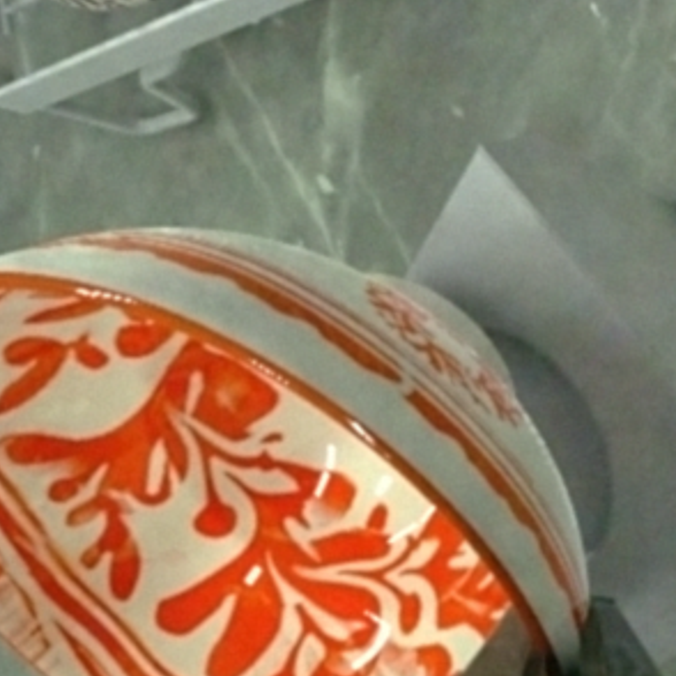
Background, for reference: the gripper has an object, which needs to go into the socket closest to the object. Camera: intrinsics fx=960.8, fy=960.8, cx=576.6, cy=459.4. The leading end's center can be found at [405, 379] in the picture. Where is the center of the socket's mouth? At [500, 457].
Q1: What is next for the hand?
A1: Tilt the object's rear end 21 degrees up in the image and 5 degrees farther from the camera, pivoting on its leading end. Shift the object 21.7 mm down in the image and 5.7 mm closer to the camera. Then slide it straight in.
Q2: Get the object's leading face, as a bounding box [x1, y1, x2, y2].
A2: [297, 270, 519, 474]
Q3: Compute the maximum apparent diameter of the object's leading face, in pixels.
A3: 249 px
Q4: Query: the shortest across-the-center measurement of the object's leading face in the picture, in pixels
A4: 168 px
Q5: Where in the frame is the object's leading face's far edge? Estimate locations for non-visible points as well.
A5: [336, 420]
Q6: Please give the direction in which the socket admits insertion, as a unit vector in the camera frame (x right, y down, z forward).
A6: [0.58, -0.35, 0.73]
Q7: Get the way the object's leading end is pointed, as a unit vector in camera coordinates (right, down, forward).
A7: [0.34, -0.62, 0.71]
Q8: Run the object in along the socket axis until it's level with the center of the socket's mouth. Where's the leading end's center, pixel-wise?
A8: [436, 367]
